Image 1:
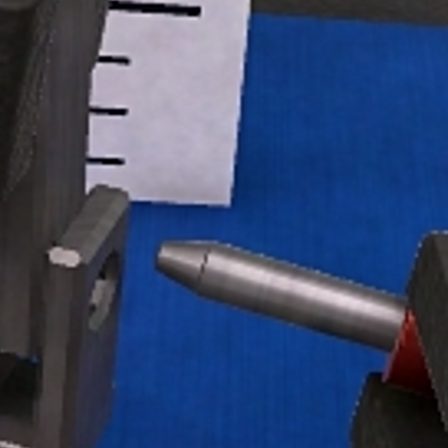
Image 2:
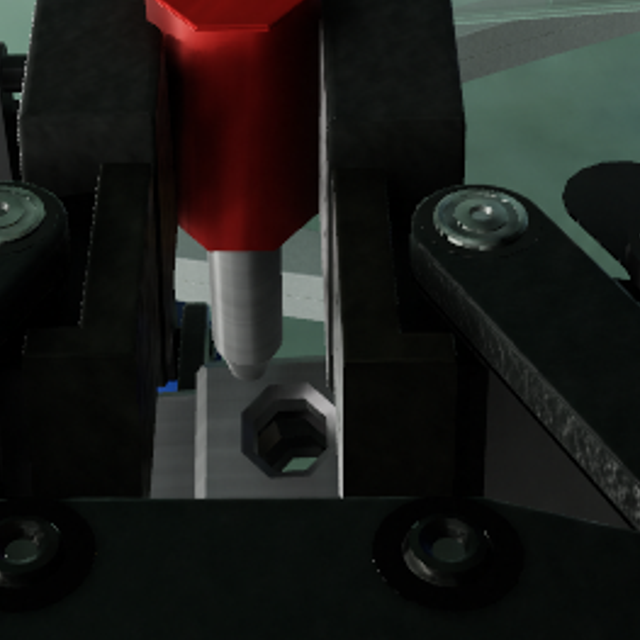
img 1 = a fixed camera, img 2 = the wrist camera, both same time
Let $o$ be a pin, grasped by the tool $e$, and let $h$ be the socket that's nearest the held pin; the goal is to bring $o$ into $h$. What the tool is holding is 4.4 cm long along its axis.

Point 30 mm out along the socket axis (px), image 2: (227, 240)
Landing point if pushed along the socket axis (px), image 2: (255, 384)
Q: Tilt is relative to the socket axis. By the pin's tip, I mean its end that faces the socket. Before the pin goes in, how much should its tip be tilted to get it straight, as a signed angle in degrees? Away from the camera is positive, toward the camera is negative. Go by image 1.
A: +10°
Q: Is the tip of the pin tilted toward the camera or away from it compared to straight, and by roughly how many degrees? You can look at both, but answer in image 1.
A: Toward the camera, 10°
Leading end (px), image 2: (249, 366)
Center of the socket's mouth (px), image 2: (288, 430)
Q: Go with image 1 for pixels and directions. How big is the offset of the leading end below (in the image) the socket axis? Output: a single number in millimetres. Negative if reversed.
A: -4
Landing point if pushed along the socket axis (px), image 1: (120, 244)
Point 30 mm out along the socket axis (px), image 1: (442, 384)
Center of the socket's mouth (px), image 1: (103, 289)
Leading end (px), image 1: (157, 254)
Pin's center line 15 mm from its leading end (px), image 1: (324, 304)
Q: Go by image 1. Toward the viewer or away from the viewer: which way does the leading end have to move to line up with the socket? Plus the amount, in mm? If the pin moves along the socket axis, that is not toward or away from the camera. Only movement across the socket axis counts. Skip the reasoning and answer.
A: 1 mm toward
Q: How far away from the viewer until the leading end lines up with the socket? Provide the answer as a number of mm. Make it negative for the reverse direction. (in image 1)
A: -1
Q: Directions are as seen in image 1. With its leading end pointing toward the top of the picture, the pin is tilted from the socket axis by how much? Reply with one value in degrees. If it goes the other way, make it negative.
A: 1
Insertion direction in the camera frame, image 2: [0.15, 0.62, 0.77]
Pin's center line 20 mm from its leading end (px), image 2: (242, 204)
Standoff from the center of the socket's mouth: 3 mm
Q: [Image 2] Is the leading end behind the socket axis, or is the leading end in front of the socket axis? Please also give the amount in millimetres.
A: 4 mm behind
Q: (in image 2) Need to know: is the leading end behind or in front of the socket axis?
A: Behind
